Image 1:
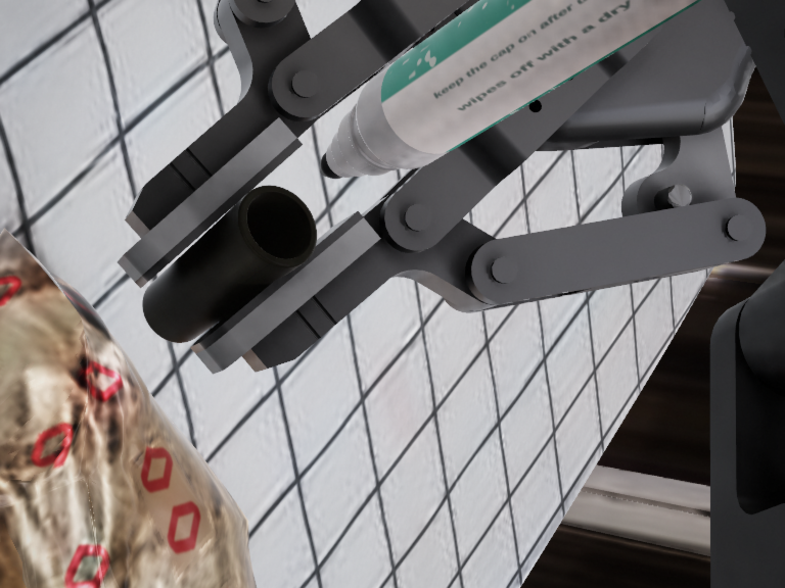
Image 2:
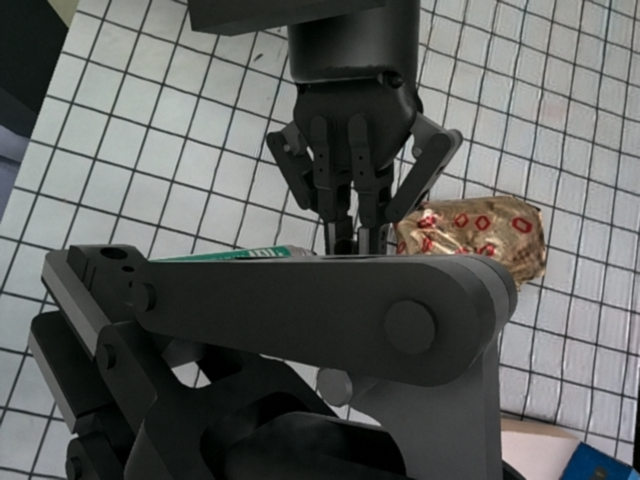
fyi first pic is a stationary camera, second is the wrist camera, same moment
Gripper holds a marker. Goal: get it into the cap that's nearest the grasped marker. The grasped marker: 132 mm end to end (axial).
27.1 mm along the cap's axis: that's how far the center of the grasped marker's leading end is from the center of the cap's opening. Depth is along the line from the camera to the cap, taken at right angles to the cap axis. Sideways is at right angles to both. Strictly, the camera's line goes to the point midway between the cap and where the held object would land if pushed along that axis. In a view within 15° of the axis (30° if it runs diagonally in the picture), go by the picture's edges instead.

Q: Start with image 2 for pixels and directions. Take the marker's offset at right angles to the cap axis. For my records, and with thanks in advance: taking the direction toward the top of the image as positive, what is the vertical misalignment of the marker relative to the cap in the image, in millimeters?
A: -6.9 mm

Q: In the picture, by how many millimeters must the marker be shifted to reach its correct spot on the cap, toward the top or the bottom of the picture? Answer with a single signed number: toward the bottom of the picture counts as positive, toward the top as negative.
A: -6.9 mm

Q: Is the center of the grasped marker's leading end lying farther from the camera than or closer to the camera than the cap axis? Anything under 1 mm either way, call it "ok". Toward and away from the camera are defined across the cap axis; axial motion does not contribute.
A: farther

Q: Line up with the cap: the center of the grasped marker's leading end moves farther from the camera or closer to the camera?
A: closer

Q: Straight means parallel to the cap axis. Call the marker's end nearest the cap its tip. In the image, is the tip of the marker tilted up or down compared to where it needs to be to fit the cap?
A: up

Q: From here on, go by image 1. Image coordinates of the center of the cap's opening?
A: (279, 225)

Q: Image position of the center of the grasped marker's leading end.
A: (323, 171)

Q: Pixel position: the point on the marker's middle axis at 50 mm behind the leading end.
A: (470, 75)

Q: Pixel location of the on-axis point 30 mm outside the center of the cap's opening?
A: (365, 155)

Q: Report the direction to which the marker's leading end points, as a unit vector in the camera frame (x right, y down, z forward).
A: [-0.45, 0.23, 0.86]

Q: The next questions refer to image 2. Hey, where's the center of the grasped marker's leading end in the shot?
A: (316, 254)

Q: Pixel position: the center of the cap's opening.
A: (343, 248)

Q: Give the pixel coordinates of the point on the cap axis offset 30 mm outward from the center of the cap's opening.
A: (319, 243)

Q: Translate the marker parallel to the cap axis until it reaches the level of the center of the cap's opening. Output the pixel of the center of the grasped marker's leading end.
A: (338, 258)

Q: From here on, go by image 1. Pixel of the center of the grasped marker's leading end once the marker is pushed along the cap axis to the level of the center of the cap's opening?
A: (247, 234)

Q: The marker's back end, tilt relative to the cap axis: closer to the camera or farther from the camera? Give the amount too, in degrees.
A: closer, 10°

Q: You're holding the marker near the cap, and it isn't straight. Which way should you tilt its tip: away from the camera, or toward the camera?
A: toward

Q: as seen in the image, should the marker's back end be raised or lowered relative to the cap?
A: it should be raised.

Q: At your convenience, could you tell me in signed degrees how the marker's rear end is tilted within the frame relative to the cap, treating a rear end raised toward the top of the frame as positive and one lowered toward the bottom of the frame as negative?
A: -3°
